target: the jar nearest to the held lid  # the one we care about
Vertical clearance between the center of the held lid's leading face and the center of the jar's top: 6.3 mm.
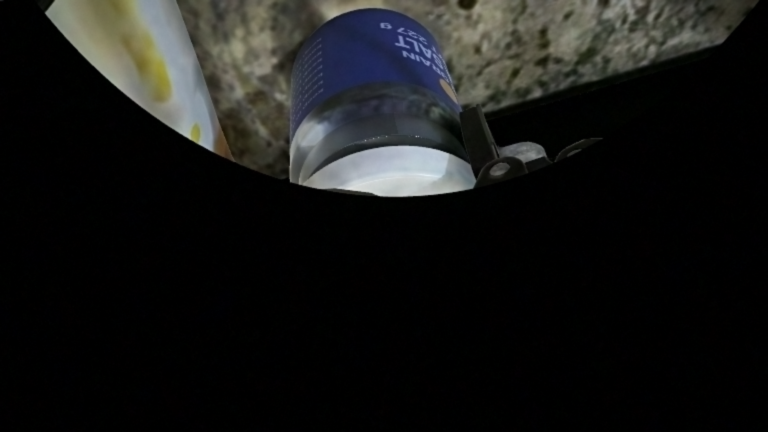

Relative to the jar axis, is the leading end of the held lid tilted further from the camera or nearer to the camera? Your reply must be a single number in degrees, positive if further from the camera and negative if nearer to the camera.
-4
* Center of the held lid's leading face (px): (391, 224)
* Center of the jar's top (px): (389, 209)
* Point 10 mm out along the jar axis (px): (393, 231)
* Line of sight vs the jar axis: 43°
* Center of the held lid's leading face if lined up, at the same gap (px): (392, 222)
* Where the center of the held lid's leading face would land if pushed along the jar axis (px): (388, 211)
